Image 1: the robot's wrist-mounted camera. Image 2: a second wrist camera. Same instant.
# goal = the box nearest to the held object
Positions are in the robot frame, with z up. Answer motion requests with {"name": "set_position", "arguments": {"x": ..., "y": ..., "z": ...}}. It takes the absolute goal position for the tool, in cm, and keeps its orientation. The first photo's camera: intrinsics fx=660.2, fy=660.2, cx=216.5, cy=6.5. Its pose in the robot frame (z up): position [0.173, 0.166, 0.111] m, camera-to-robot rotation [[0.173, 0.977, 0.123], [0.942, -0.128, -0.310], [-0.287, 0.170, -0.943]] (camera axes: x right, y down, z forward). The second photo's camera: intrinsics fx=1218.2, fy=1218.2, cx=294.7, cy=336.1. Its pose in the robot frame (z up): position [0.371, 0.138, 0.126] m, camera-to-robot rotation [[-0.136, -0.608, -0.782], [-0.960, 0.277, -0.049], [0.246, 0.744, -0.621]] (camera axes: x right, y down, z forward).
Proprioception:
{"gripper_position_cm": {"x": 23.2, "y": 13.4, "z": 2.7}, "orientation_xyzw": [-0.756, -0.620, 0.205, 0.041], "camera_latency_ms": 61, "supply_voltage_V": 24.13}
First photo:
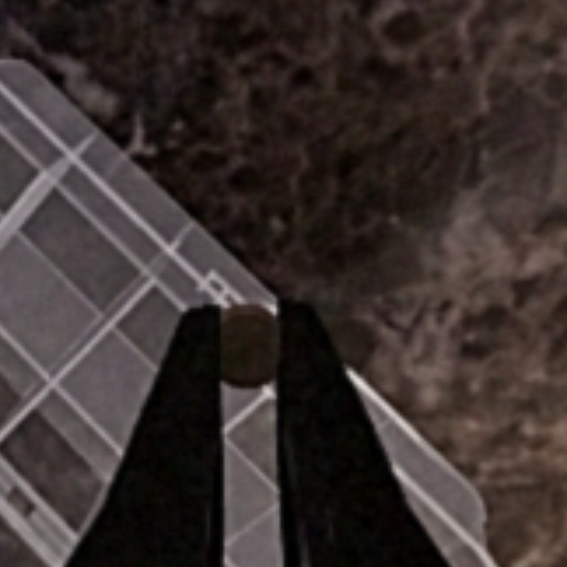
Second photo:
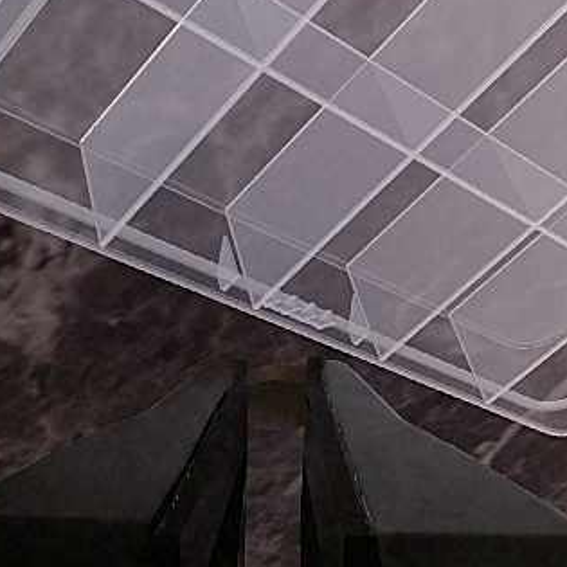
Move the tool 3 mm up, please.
{"name": "set_position", "arguments": {"x": 23.2, "y": 13.4, "z": 3.0}}
